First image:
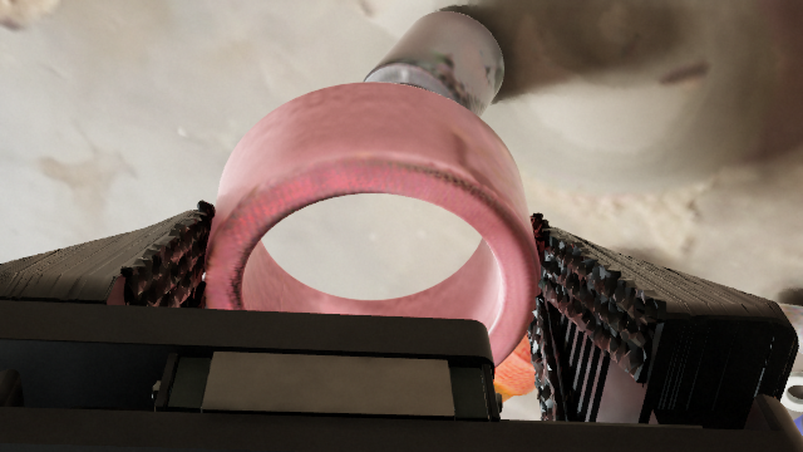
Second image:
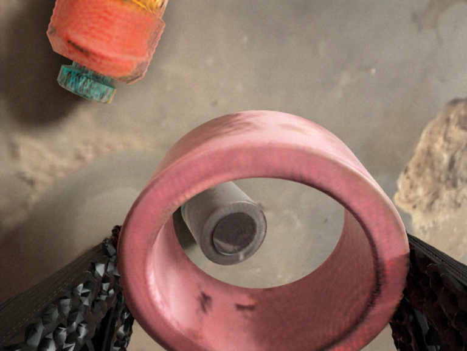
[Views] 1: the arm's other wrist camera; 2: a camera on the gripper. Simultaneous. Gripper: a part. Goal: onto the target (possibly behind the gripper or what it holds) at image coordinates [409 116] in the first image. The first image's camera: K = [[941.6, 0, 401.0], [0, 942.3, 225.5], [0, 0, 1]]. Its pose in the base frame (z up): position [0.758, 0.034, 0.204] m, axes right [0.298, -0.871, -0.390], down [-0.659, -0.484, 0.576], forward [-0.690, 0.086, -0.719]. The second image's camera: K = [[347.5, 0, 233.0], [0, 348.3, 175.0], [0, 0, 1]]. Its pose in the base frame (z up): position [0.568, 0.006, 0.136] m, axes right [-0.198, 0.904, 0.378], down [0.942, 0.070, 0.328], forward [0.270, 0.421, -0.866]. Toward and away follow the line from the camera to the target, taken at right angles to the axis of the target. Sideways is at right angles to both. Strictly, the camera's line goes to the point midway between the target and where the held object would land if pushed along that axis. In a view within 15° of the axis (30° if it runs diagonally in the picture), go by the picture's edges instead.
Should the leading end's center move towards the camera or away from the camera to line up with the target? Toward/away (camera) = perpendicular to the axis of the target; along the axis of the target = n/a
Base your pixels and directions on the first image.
Towards
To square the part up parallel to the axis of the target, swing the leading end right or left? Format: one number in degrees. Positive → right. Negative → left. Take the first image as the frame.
21
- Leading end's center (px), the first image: (371, 212)
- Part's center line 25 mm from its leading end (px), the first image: (372, 286)
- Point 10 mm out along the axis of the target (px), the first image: (392, 138)
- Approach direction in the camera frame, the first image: [0.39, -0.58, 0.72]
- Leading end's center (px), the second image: (257, 219)
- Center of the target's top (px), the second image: (235, 234)
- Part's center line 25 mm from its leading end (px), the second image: (259, 270)
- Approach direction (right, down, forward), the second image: [-0.38, -0.33, 0.87]
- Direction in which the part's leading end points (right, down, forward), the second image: [0.04, -0.40, 0.92]
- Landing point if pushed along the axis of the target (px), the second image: (234, 196)
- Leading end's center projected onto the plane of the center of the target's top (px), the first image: (403, 169)
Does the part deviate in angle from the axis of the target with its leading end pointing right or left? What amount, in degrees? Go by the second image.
Right, 21 deg
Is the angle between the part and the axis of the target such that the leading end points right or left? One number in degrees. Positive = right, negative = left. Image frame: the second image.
21
